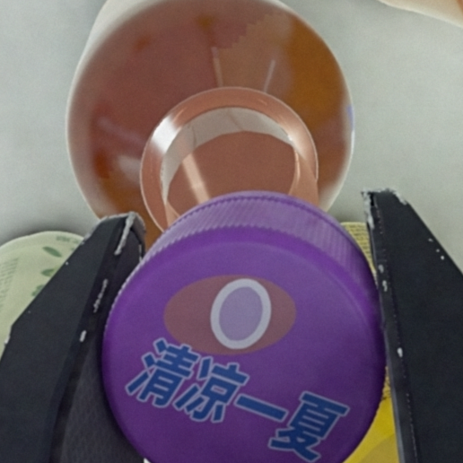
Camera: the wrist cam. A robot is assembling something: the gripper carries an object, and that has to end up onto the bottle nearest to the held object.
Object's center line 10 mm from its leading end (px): (249, 339)
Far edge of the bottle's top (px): (266, 272)

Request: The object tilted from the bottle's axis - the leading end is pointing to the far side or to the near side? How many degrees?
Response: Far side, 11°
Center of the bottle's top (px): (243, 205)
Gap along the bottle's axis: 29.6 mm

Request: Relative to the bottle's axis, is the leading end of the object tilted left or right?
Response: Right

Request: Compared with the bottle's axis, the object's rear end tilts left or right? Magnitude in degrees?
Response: Left, 11°

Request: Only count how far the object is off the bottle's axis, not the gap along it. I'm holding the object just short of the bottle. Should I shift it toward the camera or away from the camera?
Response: I should shift it toward the camera.

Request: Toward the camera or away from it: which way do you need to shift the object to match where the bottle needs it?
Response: Toward
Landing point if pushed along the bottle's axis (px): (230, 222)
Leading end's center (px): (257, 308)
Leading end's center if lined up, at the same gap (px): (274, 286)
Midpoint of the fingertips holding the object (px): (250, 198)
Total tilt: 16°
